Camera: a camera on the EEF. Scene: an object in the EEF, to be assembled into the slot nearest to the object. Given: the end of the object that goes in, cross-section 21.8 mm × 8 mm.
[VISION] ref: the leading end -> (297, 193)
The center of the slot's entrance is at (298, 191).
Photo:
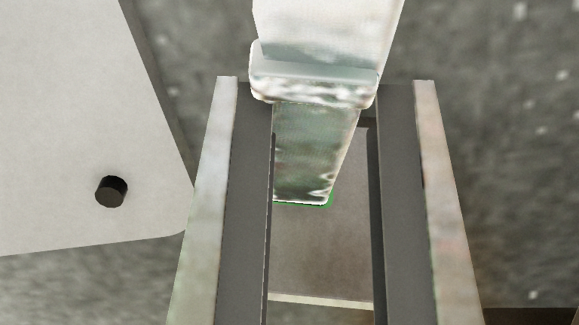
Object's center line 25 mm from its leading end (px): (300, 174)
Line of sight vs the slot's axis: 14°
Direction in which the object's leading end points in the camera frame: [-0.02, 0.29, 0.96]
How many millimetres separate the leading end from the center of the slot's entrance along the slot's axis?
Can't tell exactly when looking along the axis: probably 16 to 40 mm. A side view would help.
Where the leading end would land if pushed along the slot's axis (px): (296, 208)
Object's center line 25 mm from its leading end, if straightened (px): (299, 174)
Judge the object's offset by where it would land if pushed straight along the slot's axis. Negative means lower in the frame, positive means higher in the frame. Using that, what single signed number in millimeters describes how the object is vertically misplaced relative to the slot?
-6.9 mm
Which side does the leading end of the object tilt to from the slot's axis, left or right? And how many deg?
1° left
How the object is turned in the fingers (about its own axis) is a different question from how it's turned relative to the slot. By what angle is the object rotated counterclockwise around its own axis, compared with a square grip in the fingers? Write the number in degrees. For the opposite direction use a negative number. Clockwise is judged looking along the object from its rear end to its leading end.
-3
